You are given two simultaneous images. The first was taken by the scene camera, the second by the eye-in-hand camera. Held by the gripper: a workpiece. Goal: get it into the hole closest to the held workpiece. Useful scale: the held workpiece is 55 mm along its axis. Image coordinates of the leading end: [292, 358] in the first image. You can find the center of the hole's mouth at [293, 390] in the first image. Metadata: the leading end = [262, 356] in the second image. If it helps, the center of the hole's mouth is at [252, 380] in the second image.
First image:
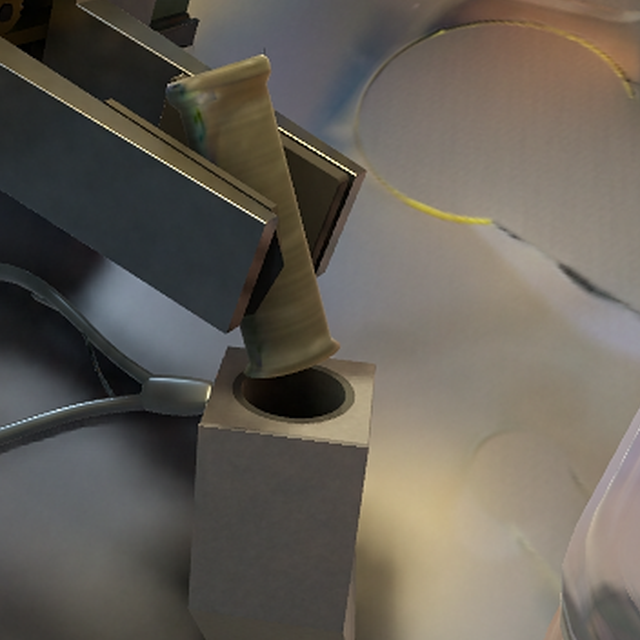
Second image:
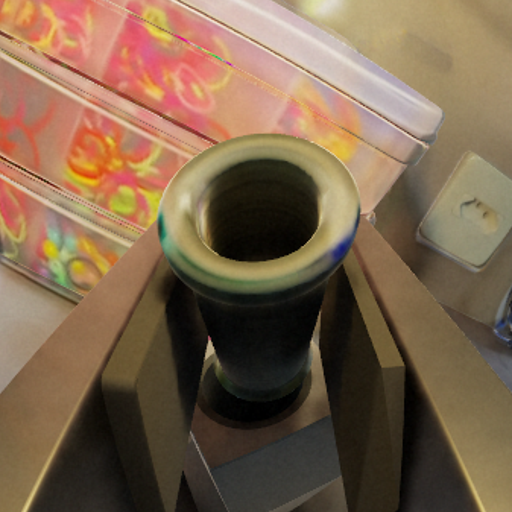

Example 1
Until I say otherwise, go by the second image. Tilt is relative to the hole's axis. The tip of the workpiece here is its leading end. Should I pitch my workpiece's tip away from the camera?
No.

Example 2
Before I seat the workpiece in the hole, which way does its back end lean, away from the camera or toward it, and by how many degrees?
Toward the camera, by 23 degrees.

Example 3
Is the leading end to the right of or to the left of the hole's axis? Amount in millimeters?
2.8 mm right

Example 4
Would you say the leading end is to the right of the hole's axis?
Yes

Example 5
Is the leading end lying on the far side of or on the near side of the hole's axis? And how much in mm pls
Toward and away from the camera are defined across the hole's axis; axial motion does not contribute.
0.3 mm to the far side
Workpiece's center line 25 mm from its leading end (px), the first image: [256, 232]
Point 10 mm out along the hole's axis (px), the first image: [298, 344]
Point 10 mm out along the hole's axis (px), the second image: [248, 354]
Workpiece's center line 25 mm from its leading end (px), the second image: [257, 319]
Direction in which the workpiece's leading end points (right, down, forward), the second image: [0.00, 0.58, 0.82]
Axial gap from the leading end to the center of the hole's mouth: 8.3 mm
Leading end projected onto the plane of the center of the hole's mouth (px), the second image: [265, 378]
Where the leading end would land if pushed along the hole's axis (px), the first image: [288, 396]
